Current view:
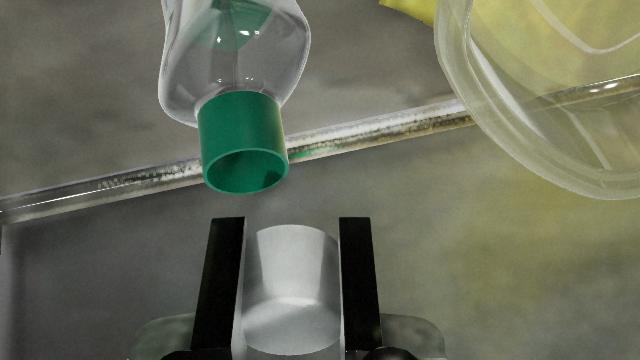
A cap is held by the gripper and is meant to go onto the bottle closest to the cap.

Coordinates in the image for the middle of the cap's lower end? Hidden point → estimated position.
(289, 255)
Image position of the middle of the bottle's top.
(246, 172)
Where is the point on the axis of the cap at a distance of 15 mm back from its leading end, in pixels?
(290, 314)
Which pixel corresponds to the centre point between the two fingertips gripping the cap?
(291, 255)
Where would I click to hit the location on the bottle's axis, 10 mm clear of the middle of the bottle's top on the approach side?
(251, 209)
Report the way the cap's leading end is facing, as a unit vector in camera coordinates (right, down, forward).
[-0.03, -0.75, 0.66]
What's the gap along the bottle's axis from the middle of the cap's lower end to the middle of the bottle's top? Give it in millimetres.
22 mm
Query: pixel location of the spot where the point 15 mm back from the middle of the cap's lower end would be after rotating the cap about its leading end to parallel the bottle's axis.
(299, 319)
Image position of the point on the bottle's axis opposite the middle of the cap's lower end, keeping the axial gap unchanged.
(257, 255)
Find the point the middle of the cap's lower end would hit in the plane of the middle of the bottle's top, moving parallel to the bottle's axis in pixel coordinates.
(276, 173)
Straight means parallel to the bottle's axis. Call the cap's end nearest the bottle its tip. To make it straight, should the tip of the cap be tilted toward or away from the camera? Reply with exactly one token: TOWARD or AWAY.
TOWARD
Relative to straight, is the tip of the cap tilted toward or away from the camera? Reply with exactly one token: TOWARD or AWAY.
AWAY
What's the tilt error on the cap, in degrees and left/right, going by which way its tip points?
7° right
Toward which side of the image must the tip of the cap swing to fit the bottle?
Left
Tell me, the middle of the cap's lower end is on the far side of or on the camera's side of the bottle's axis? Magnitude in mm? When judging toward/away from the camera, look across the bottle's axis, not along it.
Far side, 2 mm
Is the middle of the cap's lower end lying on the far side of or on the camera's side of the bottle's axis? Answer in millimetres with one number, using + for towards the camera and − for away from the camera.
-2
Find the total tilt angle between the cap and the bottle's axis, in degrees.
13°
